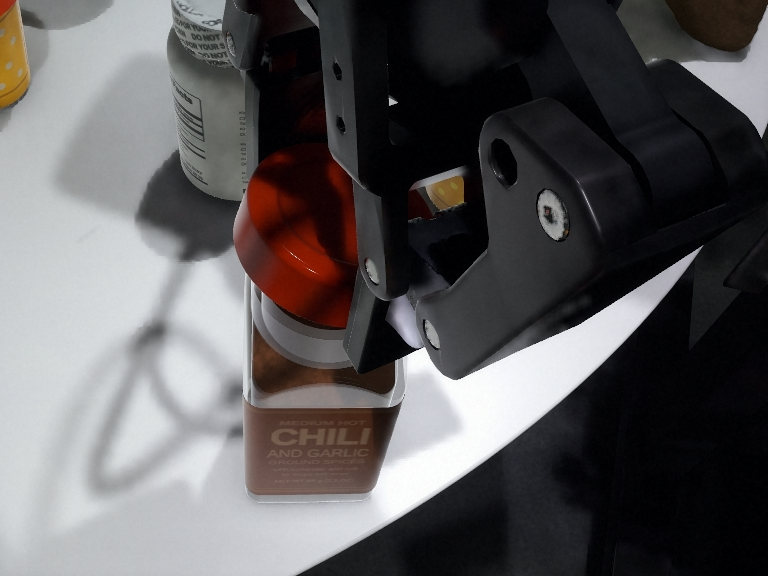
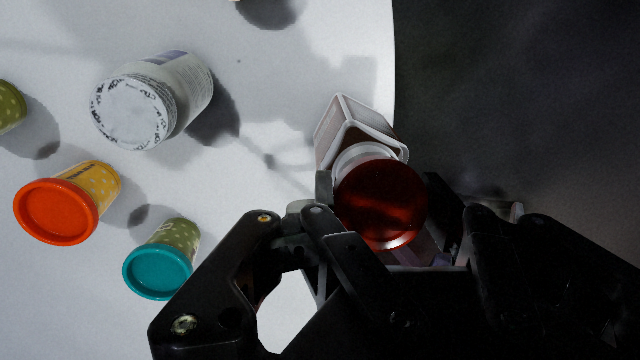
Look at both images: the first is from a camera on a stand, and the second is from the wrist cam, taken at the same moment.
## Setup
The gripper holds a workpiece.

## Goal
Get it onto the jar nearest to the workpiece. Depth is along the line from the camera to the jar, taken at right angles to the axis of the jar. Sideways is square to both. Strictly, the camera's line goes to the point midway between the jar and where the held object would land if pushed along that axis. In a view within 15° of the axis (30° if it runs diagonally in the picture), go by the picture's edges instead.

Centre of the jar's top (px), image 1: (331, 270)
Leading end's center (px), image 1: (328, 250)
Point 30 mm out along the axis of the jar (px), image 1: (341, 192)
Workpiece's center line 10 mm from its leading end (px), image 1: (342, 221)
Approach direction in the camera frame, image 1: [-0.12, 0.54, 0.83]
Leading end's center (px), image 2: (375, 200)
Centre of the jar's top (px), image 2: (370, 186)
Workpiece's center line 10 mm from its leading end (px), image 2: (380, 205)
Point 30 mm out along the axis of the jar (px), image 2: (382, 217)
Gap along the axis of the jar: 10.7 mm
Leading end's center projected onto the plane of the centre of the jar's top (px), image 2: (371, 190)
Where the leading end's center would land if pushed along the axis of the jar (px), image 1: (325, 276)
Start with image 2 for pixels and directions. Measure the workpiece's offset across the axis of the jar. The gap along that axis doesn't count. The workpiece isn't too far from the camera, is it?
Yes, it is.
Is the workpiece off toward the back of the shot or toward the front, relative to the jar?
Toward the back
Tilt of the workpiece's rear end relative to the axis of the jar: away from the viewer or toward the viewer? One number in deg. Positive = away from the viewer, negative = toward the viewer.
-14
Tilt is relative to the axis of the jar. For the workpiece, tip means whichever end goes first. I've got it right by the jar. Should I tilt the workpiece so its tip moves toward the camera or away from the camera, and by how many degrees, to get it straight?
Tip toward the camera, 14°
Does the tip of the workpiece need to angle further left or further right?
Further right
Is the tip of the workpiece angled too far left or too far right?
Too far left
